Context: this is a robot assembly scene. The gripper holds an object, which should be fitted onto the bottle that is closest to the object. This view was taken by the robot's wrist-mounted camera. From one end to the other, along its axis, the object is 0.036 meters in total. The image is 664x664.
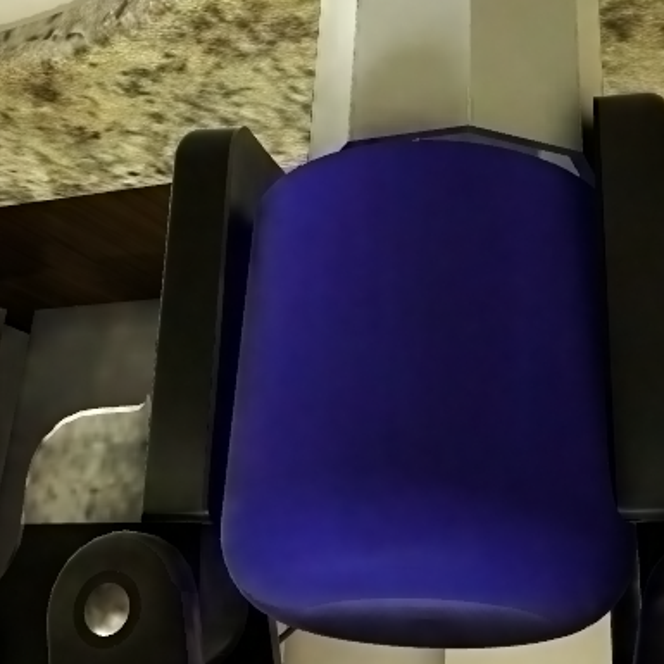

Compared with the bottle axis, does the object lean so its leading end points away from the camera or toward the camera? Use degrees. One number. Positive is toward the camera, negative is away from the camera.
-7
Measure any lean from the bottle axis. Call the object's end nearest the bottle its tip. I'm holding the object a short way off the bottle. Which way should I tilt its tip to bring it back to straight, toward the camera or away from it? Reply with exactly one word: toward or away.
toward
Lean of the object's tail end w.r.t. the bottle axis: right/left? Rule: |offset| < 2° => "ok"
ok
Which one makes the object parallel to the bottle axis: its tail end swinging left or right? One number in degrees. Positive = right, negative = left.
-1
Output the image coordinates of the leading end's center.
(433, 237)
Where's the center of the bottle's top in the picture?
(456, 193)
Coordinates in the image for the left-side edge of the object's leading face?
(255, 233)
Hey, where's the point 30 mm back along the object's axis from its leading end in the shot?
(427, 548)
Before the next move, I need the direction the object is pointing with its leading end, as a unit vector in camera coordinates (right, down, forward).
[0.04, -0.83, 0.56]
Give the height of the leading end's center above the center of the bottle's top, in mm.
4 mm
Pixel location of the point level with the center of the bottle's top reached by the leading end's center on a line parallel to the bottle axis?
(434, 198)
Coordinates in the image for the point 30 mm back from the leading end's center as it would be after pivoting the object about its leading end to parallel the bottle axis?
(423, 555)
